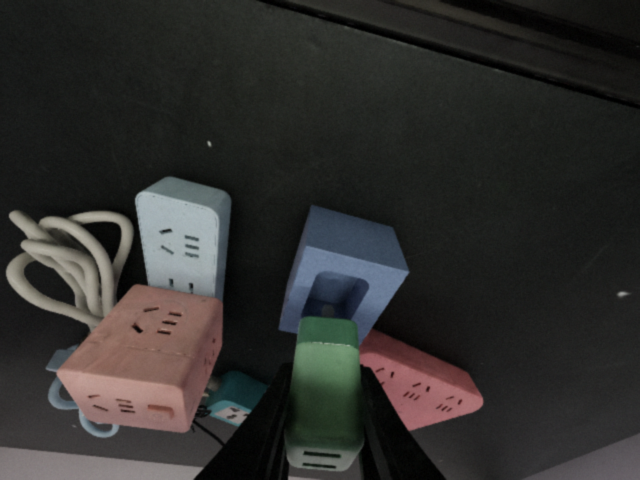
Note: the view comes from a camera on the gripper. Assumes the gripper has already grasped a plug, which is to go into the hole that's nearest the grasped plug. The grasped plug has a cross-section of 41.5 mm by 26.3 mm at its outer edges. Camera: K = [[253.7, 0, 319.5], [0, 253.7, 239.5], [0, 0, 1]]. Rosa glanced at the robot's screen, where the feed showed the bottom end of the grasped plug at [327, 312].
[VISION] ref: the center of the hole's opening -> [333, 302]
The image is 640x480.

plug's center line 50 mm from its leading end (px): [322, 423]
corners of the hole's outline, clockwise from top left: [318, 268], [373, 281], [344, 330], [298, 320]
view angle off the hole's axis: 49°
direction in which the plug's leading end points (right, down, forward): [0.06, -0.64, 0.77]
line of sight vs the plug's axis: 56°
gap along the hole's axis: 11 mm
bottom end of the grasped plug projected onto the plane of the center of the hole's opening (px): [327, 296]
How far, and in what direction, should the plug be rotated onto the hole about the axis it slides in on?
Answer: 13 degrees clockwise
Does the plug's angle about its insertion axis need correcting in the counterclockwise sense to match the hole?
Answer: No.
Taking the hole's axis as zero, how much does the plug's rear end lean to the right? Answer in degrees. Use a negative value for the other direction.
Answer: -2
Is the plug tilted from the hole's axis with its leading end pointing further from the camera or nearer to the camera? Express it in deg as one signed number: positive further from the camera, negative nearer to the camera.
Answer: -4
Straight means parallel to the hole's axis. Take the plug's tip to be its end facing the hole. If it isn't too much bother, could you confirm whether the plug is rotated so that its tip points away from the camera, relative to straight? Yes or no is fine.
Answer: No
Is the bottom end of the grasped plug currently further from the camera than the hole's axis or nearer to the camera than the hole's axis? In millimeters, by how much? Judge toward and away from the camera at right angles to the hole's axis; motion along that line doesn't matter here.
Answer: nearer, 5 mm
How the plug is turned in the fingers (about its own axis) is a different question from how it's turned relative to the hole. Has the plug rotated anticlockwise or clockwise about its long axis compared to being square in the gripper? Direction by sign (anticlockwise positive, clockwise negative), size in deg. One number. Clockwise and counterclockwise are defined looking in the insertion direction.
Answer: -1
